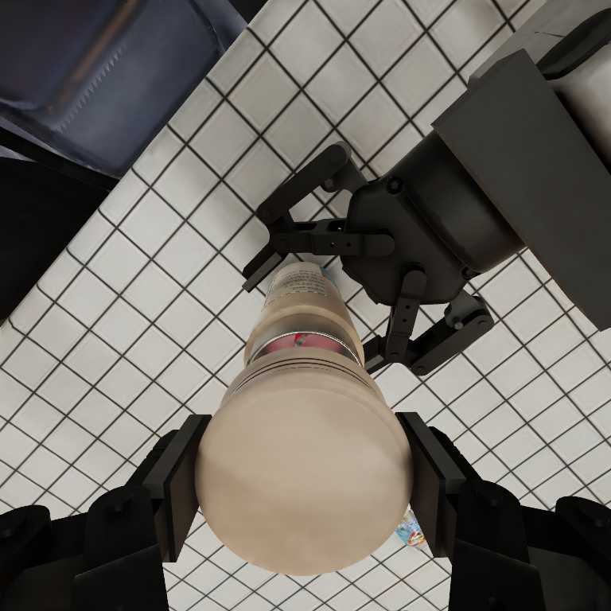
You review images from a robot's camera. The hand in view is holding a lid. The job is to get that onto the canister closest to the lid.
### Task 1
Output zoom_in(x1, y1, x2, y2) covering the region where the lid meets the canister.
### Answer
zoom_in(170, 260, 440, 530)
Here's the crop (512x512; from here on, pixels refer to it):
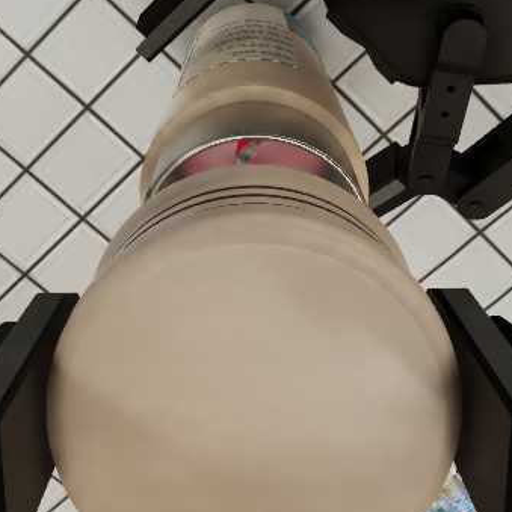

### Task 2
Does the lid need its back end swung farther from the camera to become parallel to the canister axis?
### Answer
Yes

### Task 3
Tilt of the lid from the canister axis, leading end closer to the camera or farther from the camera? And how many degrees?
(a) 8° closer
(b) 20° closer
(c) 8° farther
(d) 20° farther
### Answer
c

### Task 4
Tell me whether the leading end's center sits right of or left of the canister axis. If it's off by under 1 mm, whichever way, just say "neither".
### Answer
neither

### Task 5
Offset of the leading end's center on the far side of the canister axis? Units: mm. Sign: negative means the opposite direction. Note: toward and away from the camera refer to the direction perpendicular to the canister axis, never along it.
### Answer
0.7

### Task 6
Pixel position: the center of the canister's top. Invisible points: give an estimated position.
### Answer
(254, 243)

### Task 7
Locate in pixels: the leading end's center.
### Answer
(253, 321)

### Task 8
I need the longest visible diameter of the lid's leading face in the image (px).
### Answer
327 px

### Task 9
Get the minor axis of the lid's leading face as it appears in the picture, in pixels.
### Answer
303 px

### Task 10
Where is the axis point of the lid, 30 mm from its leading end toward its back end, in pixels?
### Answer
(255, 422)

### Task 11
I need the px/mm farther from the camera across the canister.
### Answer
3.7

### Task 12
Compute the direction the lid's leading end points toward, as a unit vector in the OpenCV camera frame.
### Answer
[-0.02, -0.15, 0.99]

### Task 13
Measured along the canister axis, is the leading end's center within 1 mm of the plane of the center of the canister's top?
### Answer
No

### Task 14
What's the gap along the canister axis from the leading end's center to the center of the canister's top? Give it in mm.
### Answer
28.9 mm

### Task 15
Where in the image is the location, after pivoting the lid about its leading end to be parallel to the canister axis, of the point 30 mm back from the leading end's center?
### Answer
(253, 445)

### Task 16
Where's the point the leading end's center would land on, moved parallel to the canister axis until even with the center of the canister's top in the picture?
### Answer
(252, 245)
